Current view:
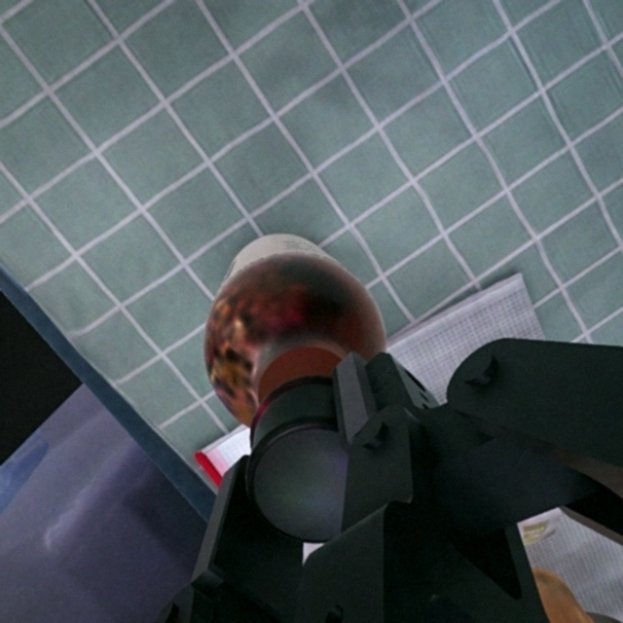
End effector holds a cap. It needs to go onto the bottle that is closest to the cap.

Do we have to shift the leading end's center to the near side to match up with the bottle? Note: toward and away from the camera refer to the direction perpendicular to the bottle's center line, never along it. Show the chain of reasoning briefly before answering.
Leading end at [316, 436], bottle at [307, 394]
Gap along the axis ≈ 7.6 mm
Pushed straight on, it lands at [313, 423]
Its miss has a component of 29.2 px to the far side
Scale that way ≈ 3.46 px/mm
Offset = 29.2 / 3.46 = 8.4 mm
Answer: Yes
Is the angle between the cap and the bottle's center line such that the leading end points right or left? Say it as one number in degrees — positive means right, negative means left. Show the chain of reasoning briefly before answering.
Leading end at [316, 436]
20 mm back along its center line: [316, 483]
If it were straight, that would be at [327, 481]
The difference has a component of 11.2 px left
At about 4.73 px/mm, that's 11.2 / 4.73 = 2.4 mm
Its rear end leans asin(2.4 / 20) = 7° that way, so its leading end points right
Answer: 7
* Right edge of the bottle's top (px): [356, 382]
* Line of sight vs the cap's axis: 29°
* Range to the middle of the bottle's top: 12.6 cm
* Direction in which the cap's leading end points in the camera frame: [0.01, -0.24, 0.97]
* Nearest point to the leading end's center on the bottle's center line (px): [310, 406]
